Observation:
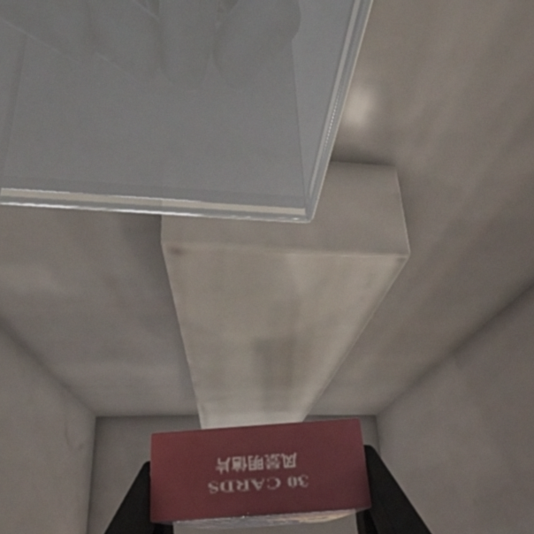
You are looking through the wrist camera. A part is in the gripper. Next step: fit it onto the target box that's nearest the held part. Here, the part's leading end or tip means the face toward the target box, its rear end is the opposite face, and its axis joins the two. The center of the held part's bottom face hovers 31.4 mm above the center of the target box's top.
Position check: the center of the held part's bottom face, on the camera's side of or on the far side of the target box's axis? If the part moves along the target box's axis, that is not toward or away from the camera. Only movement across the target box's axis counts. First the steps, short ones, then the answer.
Leading end at (261, 458), target box at (260, 390)
Gap along the axis ≈ 31.4 mm
Pushed straight on, it lands at (258, 380)
Its miss has a component of 10.3 px towards the camera
Scale that way ≈ 1.05 px/mm
Offset = 10.3 / 1.05 = 9.8 mm
Answer: camera's side
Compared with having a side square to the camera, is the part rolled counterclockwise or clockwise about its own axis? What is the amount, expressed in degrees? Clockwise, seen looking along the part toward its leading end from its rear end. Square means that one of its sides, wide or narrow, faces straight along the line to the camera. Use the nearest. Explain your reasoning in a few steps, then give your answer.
Across its leading end, its midline runs from (189, 463) to (334, 453)
Square to the camera, that would run from (188, 463) to (334, 454)
So it's rolled about 2° counterclockwise
Answer: counterclockwise, 2°
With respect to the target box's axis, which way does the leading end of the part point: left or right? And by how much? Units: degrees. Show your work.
Leading end at (261, 458)
20 mm back along its center line: (264, 513)
If it were straight, that would be at (263, 513)
The difference has a component of 1.4 px right
At about 2.82 px/mm, that's 1.4 / 2.82 = 0.5 mm
Its rear end leans asin(0.5 / 20) = 1° that way, so its leading end points left
Answer: left, 1°
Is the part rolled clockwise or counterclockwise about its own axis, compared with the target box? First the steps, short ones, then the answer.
Across its leading end, its midline runs from (189, 463) to (334, 453)
Matched to the target box, that would run from (187, 461) to (332, 456)
So it's rolled about 8° counterclockwise
Answer: counterclockwise
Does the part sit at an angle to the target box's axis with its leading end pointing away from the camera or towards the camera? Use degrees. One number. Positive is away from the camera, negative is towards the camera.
0
